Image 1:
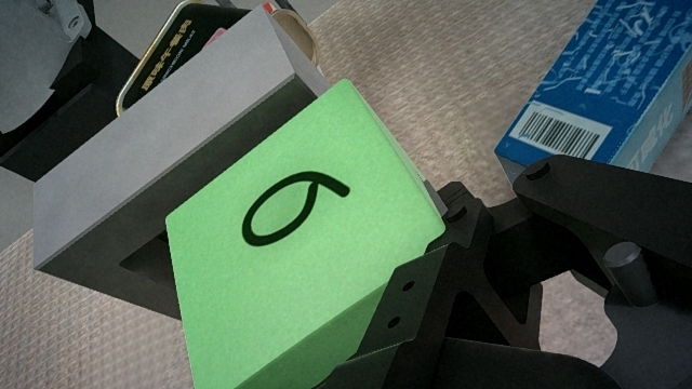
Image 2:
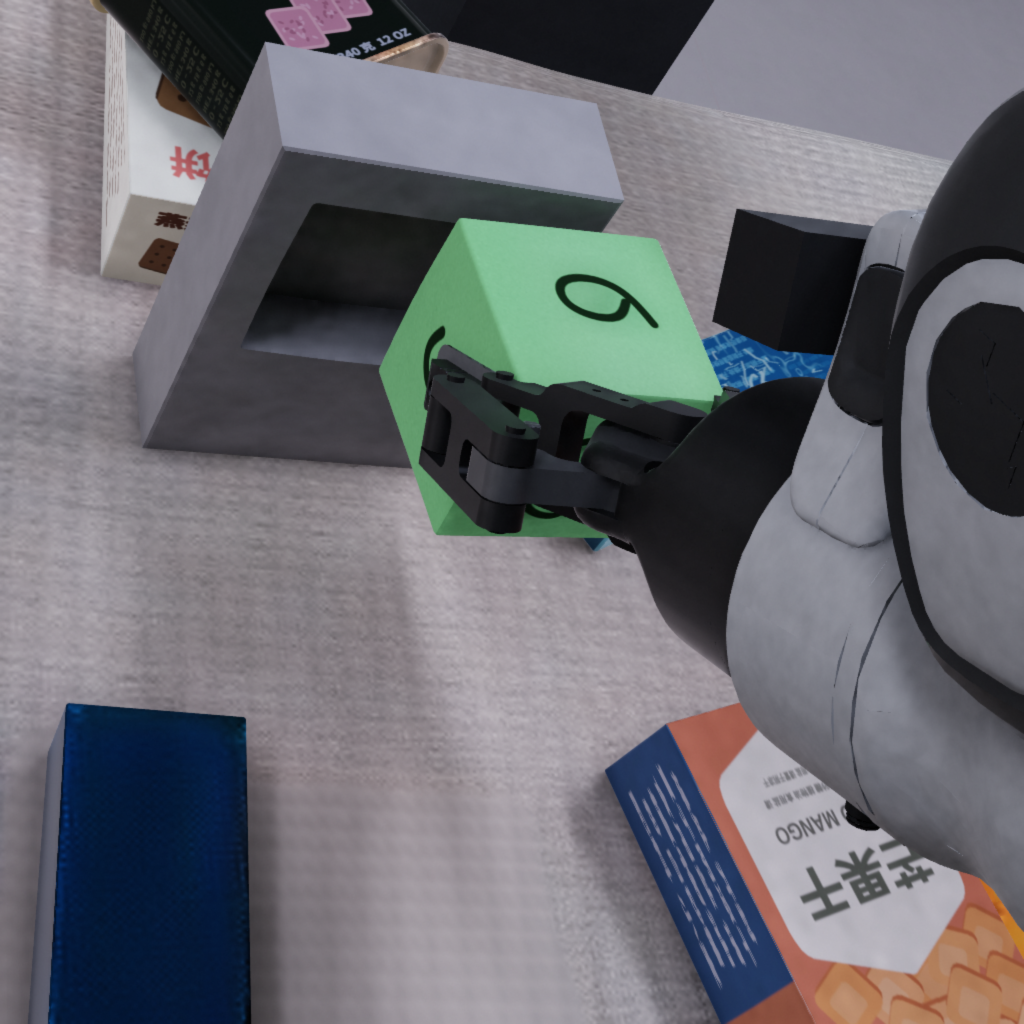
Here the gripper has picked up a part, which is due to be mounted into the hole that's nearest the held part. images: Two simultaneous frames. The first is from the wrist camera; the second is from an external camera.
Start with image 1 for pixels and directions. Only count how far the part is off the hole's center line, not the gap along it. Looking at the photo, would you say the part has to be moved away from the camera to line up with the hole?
Yes

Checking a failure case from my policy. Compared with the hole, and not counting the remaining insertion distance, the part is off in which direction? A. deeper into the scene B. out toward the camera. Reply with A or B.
B

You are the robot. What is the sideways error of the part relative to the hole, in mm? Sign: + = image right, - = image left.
+24 mm

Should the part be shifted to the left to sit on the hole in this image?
Yes

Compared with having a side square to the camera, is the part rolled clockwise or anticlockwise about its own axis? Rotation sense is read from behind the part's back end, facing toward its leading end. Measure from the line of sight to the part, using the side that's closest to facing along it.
Anticlockwise

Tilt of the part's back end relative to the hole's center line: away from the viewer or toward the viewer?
Toward
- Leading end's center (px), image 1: [313, 204]
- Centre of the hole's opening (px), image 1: [258, 245]
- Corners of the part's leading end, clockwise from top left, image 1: [161, 215], [344, 74], [437, 194], [290, 298]
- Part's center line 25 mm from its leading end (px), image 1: [336, 256]
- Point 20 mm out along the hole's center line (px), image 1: [271, 287]
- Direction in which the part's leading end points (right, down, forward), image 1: [-0.33, -0.64, 0.70]
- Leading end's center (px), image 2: [514, 304]
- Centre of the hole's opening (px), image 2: [385, 293]
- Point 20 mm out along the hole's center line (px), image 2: [395, 344]
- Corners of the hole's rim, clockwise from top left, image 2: [310, 201], [539, 235], [448, 372], [236, 350]
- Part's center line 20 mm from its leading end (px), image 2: [532, 351]
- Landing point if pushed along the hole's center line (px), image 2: [506, 269]
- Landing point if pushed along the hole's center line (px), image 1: [301, 175]
